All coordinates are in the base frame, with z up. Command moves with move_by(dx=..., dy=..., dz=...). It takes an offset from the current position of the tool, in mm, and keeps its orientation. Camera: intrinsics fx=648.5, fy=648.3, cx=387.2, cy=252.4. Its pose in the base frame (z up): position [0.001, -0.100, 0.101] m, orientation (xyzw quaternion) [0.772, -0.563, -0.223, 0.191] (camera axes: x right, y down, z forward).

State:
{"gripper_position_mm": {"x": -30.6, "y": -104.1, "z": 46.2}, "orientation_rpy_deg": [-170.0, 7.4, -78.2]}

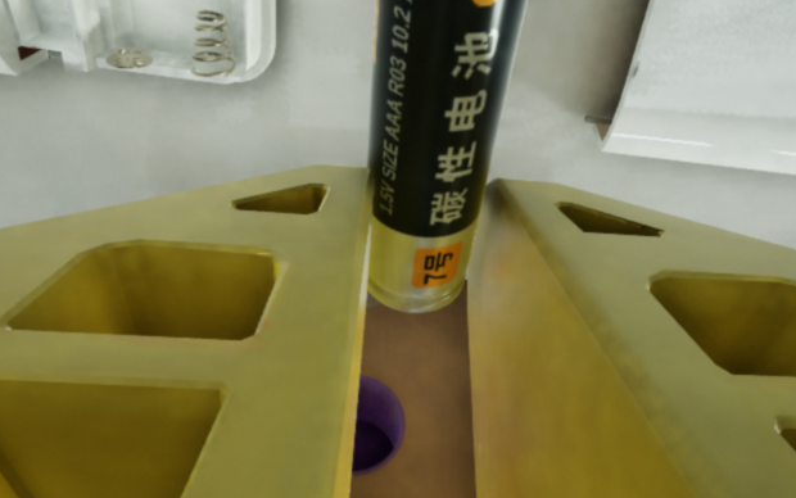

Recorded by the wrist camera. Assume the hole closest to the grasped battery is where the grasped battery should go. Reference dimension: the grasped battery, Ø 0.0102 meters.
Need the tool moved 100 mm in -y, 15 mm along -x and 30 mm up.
move_by(dx=-15.0, dy=-100.0, dz=30.0)
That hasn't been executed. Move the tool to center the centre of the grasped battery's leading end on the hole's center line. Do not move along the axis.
move_by(dx=-2.9, dy=4.6, dz=5.3)
